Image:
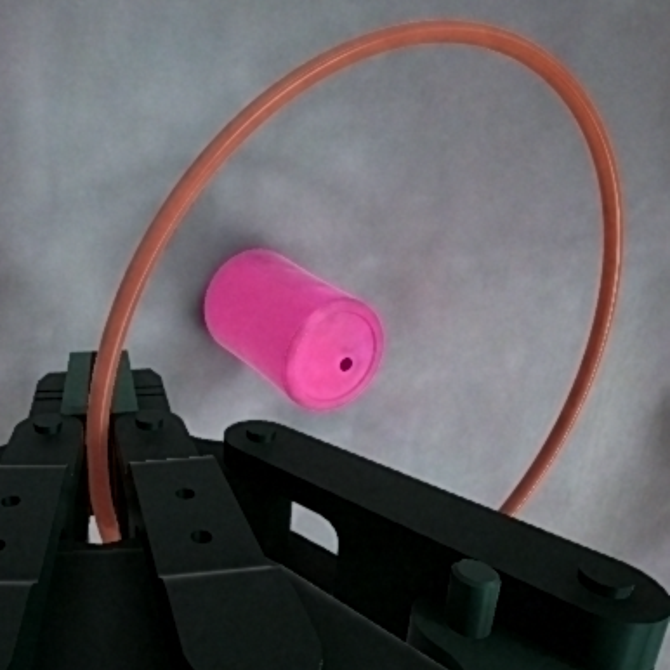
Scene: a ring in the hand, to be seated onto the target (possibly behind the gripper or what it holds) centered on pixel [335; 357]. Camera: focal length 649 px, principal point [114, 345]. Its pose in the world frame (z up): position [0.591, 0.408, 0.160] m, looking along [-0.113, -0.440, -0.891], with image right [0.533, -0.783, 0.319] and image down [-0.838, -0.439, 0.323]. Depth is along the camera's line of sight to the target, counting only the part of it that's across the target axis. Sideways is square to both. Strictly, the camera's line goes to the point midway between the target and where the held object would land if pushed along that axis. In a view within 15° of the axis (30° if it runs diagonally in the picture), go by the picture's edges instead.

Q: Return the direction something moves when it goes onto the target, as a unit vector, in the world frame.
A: [0.00, 0.00, -1.00]

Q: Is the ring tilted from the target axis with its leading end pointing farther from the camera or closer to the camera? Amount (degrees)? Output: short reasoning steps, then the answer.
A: Leading end at [386, 381]
10 mm back along its center line: [422, 398]
If it were straight, that would be at [419, 398]
The difference has a component of 2.7 px farther from the camera
At about 3.36 px/mm, that's 2.7 / 3.36 = 0.8 mm
Its rear end leans asin(0.8 / 10) = 5° that way, so its leading end points closer to the camera
Answer: Closer, 5°

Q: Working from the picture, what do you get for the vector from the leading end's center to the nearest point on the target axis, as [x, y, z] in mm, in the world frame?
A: [-1.3, 8.1, 0.0]

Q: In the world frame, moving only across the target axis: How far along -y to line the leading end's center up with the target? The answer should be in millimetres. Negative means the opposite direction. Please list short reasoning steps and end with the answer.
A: Move down in the image ≈ 0.7 mm, along [-1.00, -0.08, 0.00]
Move farther from the camera ≈ -8.1 mm, along [0.08, -1.00, 0.00]
y: 0.7 × -0.08 + -8.1 × -1.0 = 8.0 mm
Answer: -8.0

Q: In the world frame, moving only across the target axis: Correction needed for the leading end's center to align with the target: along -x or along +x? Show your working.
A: Move down in the image ≈ 0.7 mm, along [-1.00, -0.08, 0.00]
Move farther from the camera ≈ -8.1 mm, along [0.08, -1.00, 0.00]
x: 0.7 × -1.0 + -8.1 × 0.08 = -1.3 mm
Answer: -x

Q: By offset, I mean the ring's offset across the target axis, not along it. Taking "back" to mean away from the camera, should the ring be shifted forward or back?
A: forward
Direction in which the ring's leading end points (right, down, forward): [-0.40, -0.33, 0.86]
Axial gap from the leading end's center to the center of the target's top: 8.7 mm
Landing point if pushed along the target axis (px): [360, 367]
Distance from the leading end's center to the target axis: 8.2 mm
